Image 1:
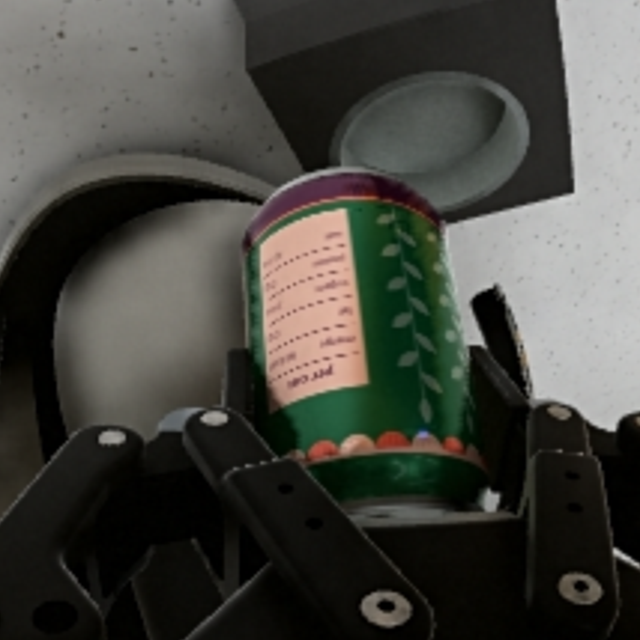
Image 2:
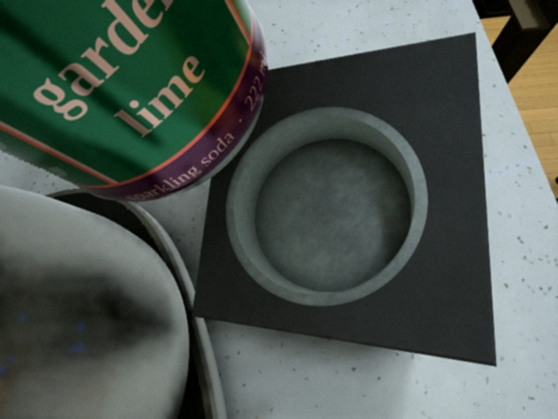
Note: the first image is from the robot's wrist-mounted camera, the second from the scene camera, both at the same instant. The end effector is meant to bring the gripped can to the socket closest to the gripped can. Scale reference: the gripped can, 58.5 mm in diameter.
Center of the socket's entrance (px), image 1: x=431, y=150
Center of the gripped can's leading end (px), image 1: x=341, y=232
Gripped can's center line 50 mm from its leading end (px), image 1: x=359, y=382
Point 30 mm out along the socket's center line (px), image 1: x=448, y=220
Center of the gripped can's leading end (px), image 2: x=176, y=109
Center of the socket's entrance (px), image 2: x=314, y=199
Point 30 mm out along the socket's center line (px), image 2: x=285, y=168
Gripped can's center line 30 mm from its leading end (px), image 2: x=70, y=6
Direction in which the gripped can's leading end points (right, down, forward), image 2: [0.31, 0.30, 0.90]
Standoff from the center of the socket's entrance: 36.6 mm
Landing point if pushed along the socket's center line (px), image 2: x=240, y=160
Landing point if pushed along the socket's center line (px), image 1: x=331, y=144

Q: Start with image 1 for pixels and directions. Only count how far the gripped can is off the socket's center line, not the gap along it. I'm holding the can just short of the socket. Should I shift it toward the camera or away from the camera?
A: I should shift it away from the camera.

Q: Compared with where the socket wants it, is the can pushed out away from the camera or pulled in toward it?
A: Pulled in

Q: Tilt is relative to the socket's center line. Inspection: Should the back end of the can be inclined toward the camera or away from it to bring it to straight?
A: The back end should be inclined 5° away from the camera.

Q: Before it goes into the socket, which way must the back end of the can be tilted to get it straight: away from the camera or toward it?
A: The back end must be tilted 5° away from the camera.

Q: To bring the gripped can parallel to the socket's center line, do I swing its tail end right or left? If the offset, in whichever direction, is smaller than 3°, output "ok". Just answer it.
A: ok
